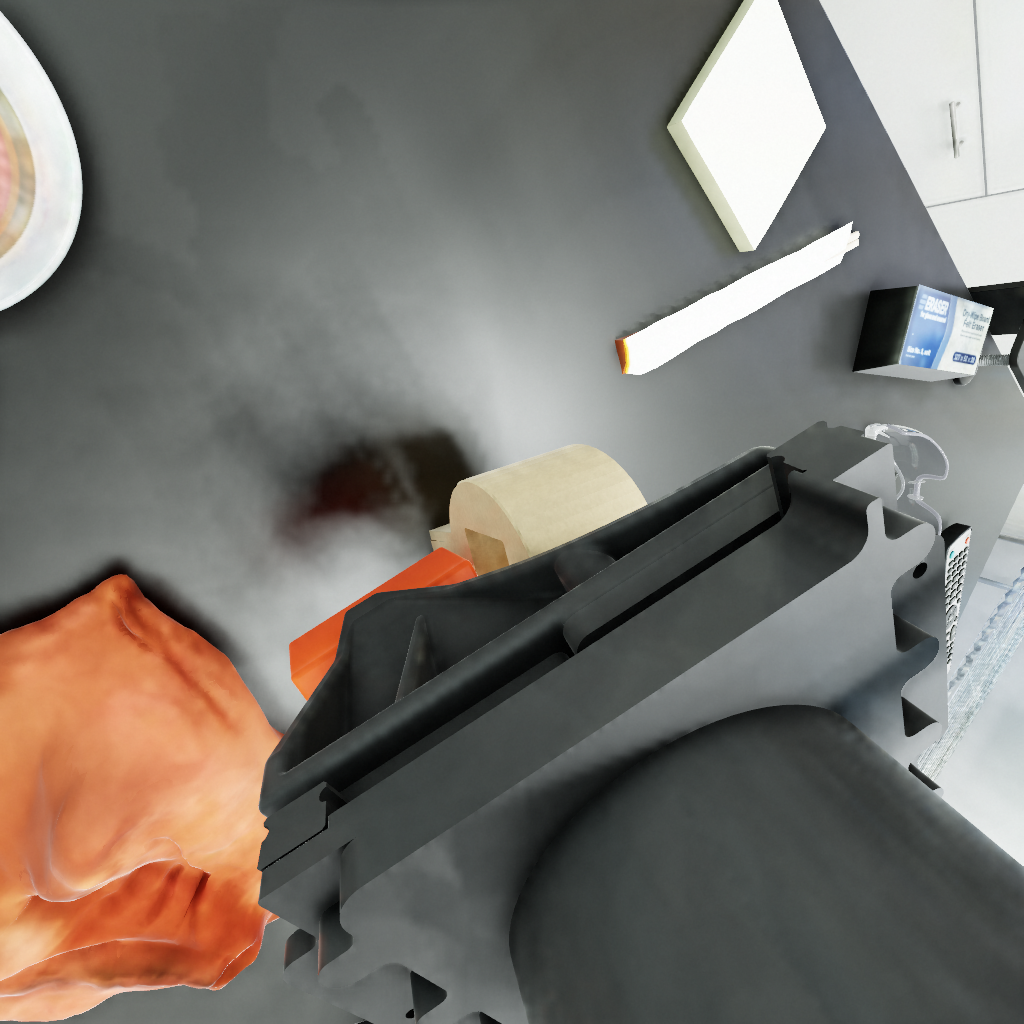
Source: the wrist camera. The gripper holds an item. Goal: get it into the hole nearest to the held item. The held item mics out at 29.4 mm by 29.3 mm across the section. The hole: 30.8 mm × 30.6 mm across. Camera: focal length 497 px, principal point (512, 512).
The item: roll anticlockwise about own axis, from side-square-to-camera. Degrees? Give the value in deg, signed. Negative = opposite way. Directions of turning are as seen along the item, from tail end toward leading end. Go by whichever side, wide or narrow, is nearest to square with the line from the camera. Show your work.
Across its leading end, its midline runs from (454, 551) to (493, 620)
Square to the camera, that would run from (450, 551) to (498, 622)
So it's rolled about 23° clockwise
=> -23
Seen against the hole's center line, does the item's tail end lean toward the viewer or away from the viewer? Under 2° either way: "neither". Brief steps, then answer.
If it were straight, the item would be seen about 73° from end-on
It's seen about 79° from end-on
Its tail end leans 79 - 73 = 6° away from the viewer, so its leading end points toward the viewer
=> away
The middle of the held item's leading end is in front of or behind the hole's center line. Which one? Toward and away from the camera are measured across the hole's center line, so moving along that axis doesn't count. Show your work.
Leading end at (474, 586), hole at (493, 576)
Gap along the axis ≈ 4.7 mm
Pushed straight in, it lands at (486, 581)
Its miss has a component of 8.5 px away from the viewer
Scale that way ≈ 0.97 px/mm
Offset = 8.5 / 0.97 = 8.8 mm
=> behind
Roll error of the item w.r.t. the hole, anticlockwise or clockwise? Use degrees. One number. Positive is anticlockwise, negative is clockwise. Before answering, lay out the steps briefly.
Across its leading end, its midline runs from (454, 551) to (493, 620)
Matched to the hole, that would run from (455, 551) to (492, 619)
So it's rolled about 2° anticlockwise
=> 2
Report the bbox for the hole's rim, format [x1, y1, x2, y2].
[463, 527, 526, 631]
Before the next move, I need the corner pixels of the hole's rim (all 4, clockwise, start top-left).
(463, 527), (503, 541), (526, 631), (485, 604)
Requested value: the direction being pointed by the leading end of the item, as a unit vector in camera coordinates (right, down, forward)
[0.79, -0.51, 0.33]
